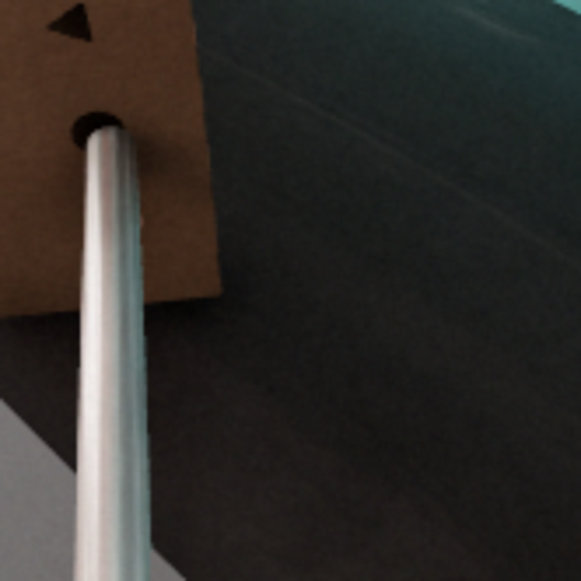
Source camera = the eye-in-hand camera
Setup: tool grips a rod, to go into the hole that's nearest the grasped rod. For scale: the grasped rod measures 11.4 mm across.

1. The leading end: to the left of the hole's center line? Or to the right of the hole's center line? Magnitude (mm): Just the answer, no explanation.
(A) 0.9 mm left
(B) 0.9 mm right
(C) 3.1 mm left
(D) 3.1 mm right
D

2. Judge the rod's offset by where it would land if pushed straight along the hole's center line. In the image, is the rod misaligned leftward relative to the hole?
No

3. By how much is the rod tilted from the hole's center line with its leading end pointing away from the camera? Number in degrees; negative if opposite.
1.0

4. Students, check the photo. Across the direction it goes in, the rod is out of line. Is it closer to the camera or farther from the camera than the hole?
Farther
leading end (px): (111, 145)
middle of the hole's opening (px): (98, 133)
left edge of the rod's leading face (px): (86, 145)
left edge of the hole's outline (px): (70, 132)
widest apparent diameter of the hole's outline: 55 px
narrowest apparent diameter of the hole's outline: 42 px
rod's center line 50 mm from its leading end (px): (112, 312)
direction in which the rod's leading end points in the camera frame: [0.00, -0.72, 0.70]
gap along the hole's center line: 1.2 mm
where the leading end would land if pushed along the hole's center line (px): (111, 142)
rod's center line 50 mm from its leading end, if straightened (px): (110, 315)
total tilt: 1.1°
